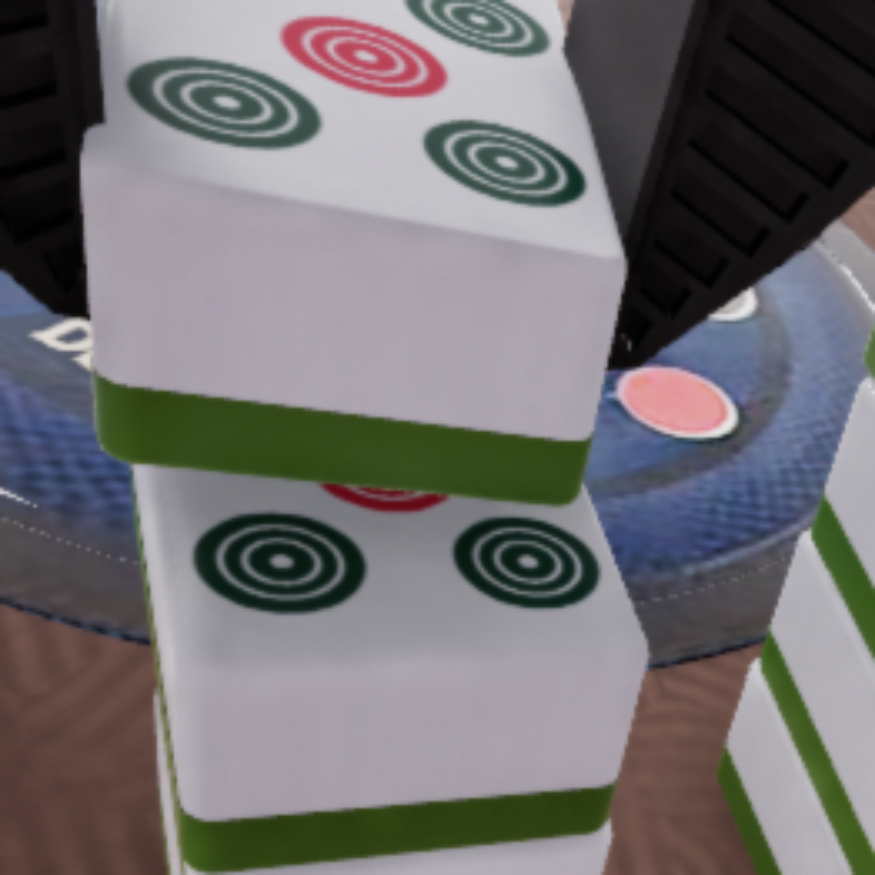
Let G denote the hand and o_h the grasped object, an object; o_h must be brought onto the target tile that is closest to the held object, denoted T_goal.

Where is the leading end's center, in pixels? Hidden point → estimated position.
(346, 321)
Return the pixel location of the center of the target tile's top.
(382, 467)
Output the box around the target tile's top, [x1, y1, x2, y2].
[117, 286, 659, 673]
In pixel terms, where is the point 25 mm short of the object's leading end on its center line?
(365, 56)
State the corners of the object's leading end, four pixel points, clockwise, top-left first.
(128, 141), (522, 219), (581, 516), (95, 468)
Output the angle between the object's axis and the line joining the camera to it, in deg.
57 deg
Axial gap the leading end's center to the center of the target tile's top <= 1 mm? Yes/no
no
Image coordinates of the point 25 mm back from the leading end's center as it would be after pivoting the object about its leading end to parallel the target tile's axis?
(360, 53)
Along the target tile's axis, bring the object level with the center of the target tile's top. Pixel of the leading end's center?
(344, 359)
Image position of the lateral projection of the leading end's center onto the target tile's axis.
(385, 429)
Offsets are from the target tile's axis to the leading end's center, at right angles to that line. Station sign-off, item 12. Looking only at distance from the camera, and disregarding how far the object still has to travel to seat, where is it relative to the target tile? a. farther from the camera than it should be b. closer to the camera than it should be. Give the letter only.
a
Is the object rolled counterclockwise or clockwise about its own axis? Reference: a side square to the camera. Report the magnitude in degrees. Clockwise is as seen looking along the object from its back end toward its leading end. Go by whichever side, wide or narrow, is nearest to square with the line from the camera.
counterclockwise, 4 deg
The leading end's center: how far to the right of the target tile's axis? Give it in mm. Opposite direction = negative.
-3.7
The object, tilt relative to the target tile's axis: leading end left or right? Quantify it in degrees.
left, 1 deg
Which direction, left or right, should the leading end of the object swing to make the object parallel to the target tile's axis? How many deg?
right, 1 deg
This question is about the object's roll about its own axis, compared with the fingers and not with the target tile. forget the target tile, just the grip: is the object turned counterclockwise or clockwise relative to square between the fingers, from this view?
clockwise
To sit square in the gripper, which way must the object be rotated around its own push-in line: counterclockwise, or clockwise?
It must be rotated counterclockwise, by 5 degrees.
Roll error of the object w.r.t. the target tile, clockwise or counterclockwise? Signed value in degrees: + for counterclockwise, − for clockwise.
-7
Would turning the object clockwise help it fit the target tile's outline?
No.
